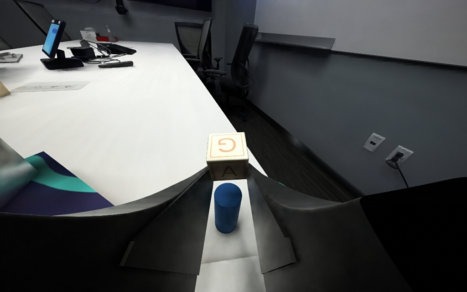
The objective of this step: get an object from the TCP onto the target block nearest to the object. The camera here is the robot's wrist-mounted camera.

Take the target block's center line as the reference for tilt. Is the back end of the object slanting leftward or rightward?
It slants leftward.

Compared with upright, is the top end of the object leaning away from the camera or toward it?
toward

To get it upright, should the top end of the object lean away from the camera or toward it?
away

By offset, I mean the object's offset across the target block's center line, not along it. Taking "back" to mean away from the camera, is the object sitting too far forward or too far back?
too far back

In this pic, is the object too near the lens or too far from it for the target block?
Too far
